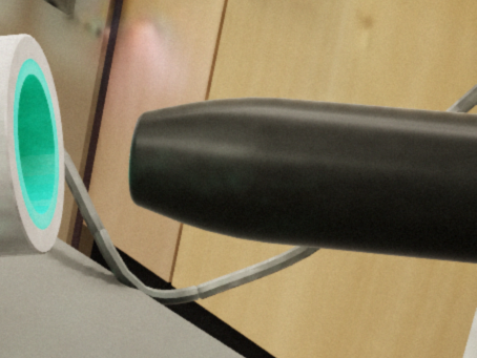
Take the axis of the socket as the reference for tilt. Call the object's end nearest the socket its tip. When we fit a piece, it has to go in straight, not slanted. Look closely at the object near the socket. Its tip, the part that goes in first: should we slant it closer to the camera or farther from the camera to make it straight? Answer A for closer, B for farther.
B

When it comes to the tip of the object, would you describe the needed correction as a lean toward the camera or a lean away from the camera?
Away

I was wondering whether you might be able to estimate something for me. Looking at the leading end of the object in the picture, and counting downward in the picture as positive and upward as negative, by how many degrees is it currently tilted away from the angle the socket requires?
-9°

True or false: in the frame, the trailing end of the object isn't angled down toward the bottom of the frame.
False

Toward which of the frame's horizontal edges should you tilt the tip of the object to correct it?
Toward the bottom edge

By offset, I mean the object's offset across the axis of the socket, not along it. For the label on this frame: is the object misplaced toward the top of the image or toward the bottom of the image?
Bottom

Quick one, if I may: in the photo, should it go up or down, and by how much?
Up, 6 mm
